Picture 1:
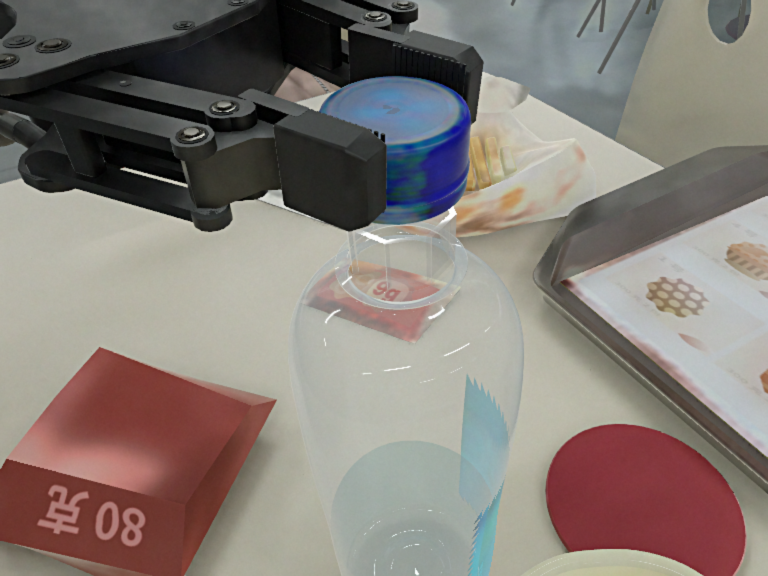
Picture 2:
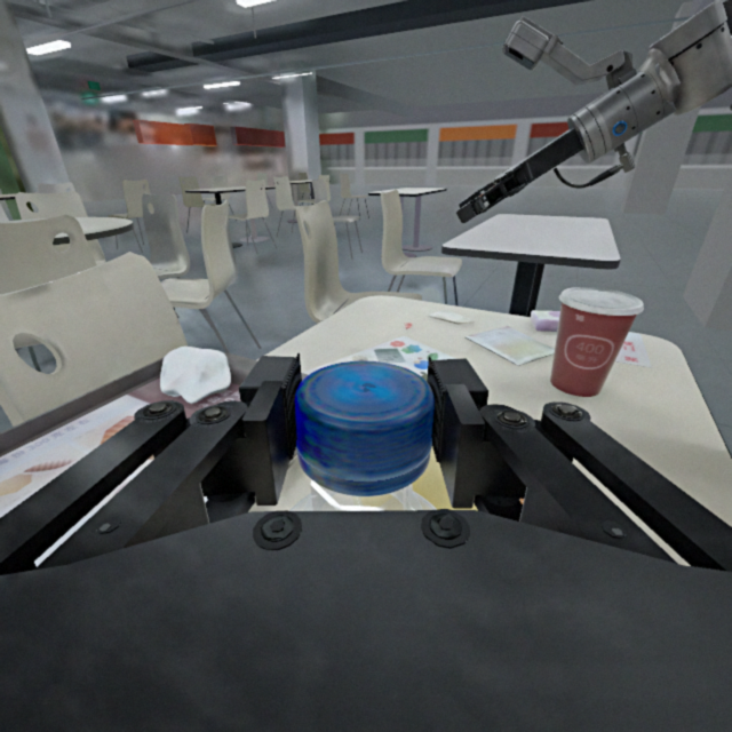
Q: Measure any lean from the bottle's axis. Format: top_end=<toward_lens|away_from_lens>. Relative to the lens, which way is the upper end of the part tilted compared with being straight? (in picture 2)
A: top_end=away_from_lens
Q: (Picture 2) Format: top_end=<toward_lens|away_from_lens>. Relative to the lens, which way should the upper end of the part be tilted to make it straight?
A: top_end=toward_lens
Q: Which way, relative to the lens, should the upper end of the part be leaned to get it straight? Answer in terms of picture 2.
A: Toward the lens
